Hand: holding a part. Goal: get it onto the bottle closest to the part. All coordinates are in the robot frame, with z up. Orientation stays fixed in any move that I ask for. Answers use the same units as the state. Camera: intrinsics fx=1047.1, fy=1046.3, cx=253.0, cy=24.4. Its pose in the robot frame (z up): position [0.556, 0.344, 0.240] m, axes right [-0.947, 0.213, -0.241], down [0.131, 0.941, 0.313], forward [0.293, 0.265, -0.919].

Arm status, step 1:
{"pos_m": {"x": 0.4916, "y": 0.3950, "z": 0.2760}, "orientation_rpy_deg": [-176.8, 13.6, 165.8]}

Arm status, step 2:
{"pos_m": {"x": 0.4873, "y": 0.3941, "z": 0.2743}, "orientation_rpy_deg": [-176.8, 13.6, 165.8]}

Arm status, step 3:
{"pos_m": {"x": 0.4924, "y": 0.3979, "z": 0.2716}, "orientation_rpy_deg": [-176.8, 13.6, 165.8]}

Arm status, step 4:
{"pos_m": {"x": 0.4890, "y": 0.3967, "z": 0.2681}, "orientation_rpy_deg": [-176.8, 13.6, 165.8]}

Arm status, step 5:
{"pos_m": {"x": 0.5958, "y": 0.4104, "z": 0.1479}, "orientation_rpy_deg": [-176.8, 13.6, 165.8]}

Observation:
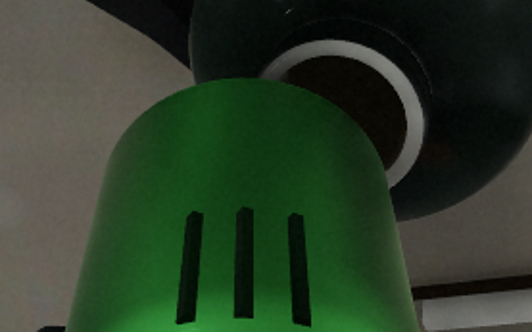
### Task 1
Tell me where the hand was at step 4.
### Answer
{"x": 0.4890, "y": 0.3967, "z": 0.2681}
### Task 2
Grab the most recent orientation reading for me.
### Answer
[-176.8, 13.6, 165.8]
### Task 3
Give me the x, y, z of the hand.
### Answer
{"x": 0.5958, "y": 0.4104, "z": 0.1479}
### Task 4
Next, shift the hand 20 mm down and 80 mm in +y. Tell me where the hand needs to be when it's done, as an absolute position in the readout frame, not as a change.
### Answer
{"x": 0.5958, "y": 0.4904, "z": 0.1279}
